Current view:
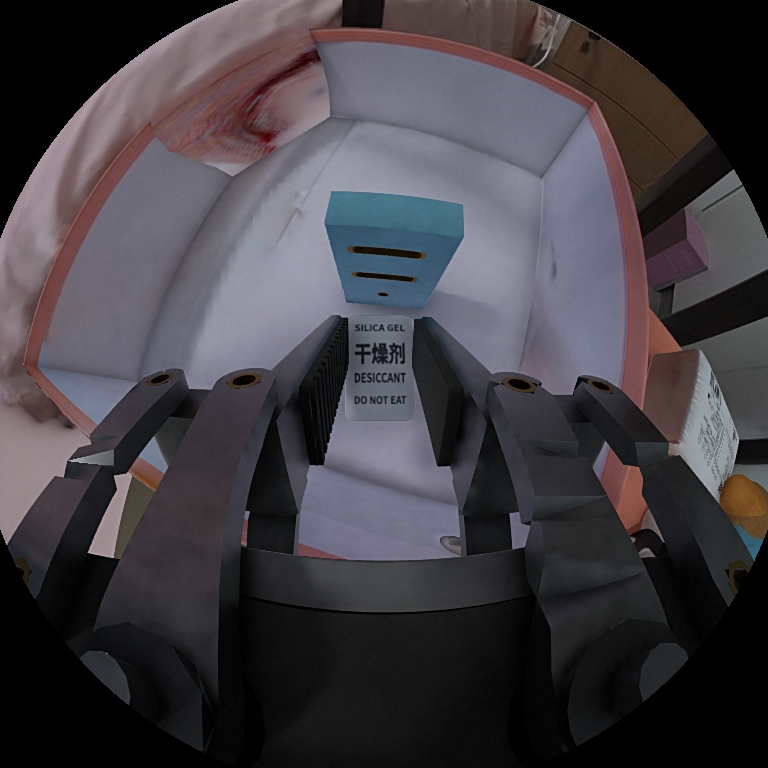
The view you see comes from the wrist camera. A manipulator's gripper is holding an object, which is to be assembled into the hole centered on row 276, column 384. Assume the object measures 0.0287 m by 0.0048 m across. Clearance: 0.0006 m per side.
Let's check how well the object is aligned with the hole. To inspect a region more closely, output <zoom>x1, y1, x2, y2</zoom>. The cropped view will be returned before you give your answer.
<zoom>250, 170, 550, 470</zoom>
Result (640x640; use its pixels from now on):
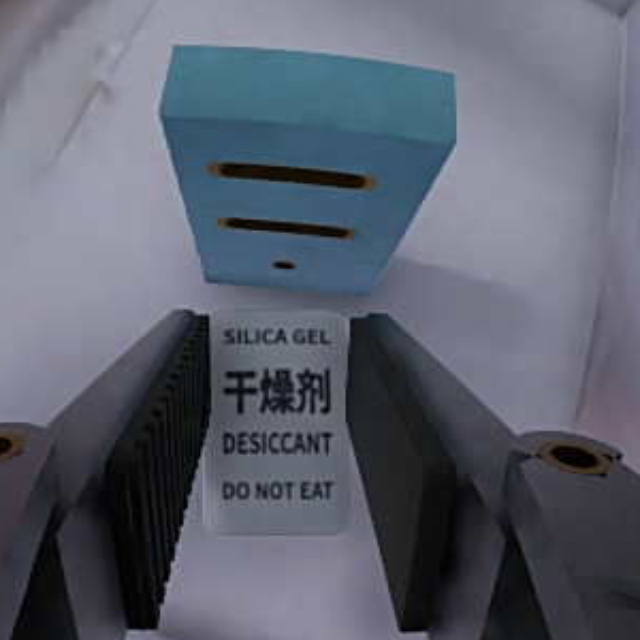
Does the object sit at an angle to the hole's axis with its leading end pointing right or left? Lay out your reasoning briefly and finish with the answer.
Leading end at (277, 309)
30 mm back along its center line: (277, 457)
If it were straight, that would be at (263, 457)
The difference has a component of 13.9 px right
At about 5.16 px/mm, that's 13.9 / 5.16 = 2.7 mm
Its back end leans asin(2.7 / 30) = 5° that way, so its leading end points left
=> Left
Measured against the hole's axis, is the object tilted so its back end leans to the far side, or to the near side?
Near side
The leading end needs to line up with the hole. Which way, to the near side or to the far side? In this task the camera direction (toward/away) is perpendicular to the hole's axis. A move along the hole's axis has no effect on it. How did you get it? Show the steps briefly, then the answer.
Leading end at (277, 309), hole at (287, 227)
Gap along the axis ≈ 26.0 mm
Pushed straight in, it lands at (288, 196)
Its miss has a component of 31.4 px to the near side
Scale that way ≈ 1.87 px/mm
Offset = 31.4 / 1.87 = 16.8 mm
=> Far side
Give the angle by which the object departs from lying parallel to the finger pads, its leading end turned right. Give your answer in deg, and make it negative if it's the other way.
-1
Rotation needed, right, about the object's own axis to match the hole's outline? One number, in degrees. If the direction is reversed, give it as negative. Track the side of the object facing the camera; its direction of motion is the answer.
0
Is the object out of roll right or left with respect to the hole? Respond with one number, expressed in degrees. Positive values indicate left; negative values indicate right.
0
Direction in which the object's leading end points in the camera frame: [-0.01, -0.99, 0.12]
